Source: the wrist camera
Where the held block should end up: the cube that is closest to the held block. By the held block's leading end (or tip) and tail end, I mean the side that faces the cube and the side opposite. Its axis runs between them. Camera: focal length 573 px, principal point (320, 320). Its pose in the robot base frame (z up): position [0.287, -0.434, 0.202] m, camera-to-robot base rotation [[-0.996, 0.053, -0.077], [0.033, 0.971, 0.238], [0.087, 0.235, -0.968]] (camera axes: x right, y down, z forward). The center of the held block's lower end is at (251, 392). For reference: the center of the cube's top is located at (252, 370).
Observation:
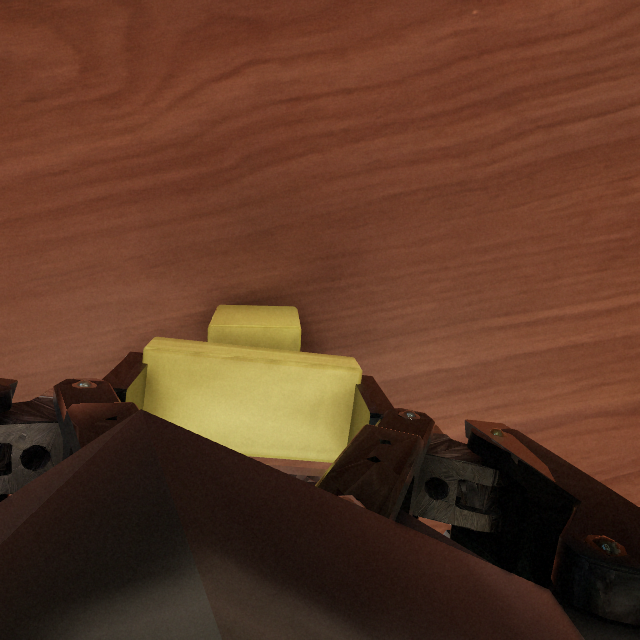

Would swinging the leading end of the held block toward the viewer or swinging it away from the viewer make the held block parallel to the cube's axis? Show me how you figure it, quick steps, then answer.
Leading end at (251, 392)
10 mm back along its center line: (250, 403)
If it were straight, that would be at (250, 405)
The difference has a component of 2.0 px toward the viewer
At about 3.29 px/mm, that's 2.0 / 3.29 = 0.6 mm
Its tail end leans asin(0.6 / 10) = 3° that way, so its leading end points away from the viewer
=> toward
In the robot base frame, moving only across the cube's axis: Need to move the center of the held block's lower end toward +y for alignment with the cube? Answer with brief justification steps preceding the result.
Move to the right ≈ -0.1 mm, along [-0.99, 0.14, 0.00]
Move away from the viewer ≈ -5.0 mm, along [0.14, 0.99, 0.00]
y: -0.1 × 0.14 + -5.0 × 0.99 = -5.0 mm
=> no
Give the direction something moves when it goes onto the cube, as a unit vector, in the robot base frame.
[0.00, 0.00, -1.00]
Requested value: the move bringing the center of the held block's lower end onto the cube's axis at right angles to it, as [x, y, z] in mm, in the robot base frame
[-0.6, -4.9, 0.0]
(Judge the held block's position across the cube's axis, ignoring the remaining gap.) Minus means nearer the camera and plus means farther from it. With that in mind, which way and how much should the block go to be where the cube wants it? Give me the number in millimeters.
-5.0 mm
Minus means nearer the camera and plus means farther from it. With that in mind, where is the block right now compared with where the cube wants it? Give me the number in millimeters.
+5.0 mm
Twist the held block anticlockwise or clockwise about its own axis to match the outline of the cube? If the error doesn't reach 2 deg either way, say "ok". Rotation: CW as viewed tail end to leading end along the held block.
anticlockwise
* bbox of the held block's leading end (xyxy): [145, 335, 355, 446]
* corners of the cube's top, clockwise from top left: (204, 323), (301, 325), (298, 414), (205, 413)
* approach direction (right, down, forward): [-0.09, -0.23, 0.97]
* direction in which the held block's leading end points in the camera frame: [-0.10, -0.17, 0.98]
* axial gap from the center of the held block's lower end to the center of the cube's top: 6.6 mm
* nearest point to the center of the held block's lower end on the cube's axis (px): (252, 377)
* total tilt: 4 deg
